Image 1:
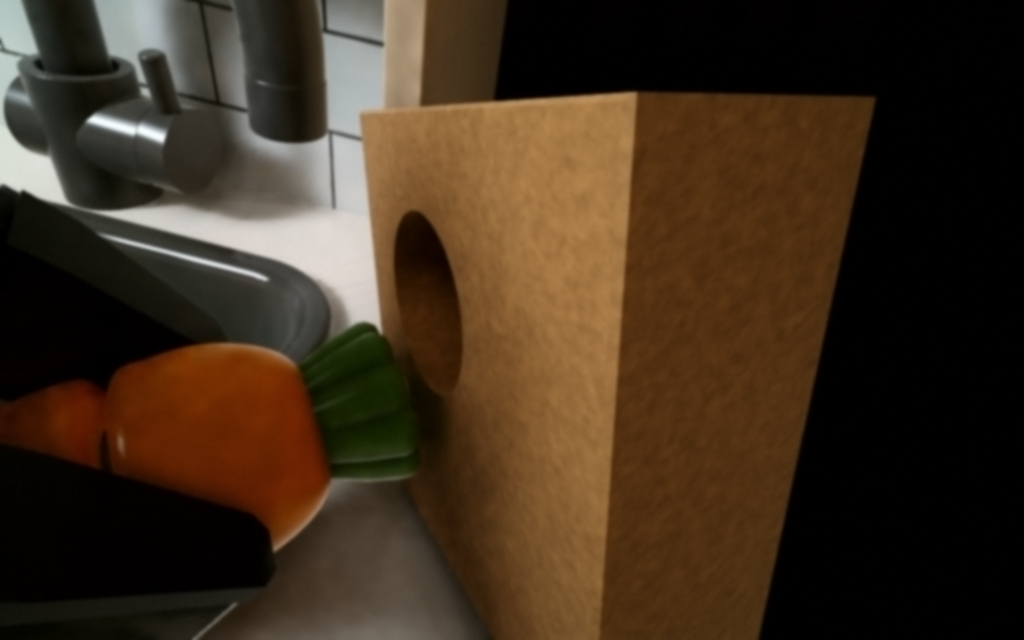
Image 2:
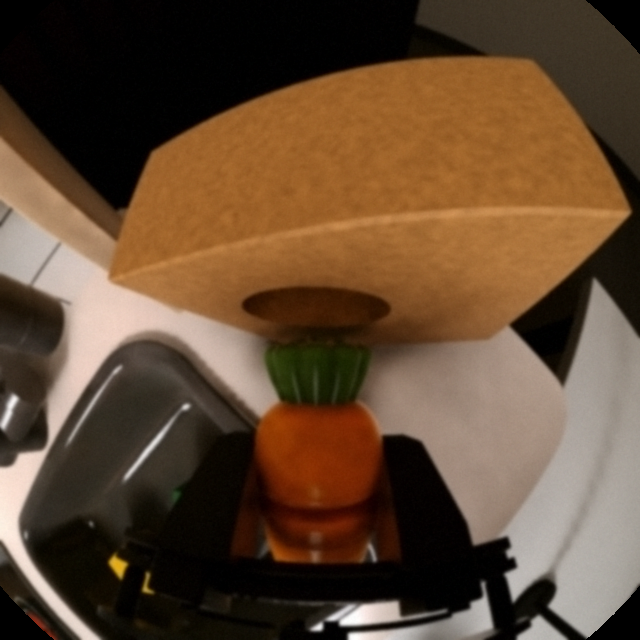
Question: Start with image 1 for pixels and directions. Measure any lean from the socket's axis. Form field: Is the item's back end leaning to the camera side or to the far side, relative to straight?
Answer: The back end leans 2° to the far side.
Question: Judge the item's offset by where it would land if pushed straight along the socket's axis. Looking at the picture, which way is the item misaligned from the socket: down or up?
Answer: Down
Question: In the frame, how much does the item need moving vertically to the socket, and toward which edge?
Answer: 15 mm, toward the top edge
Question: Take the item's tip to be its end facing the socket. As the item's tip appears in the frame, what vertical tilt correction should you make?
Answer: Tip tilted down
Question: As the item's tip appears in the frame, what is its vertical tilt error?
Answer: Tip tilted up
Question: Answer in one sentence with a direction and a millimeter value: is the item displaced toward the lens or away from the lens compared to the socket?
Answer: It is displaced 15 mm away from the lens.
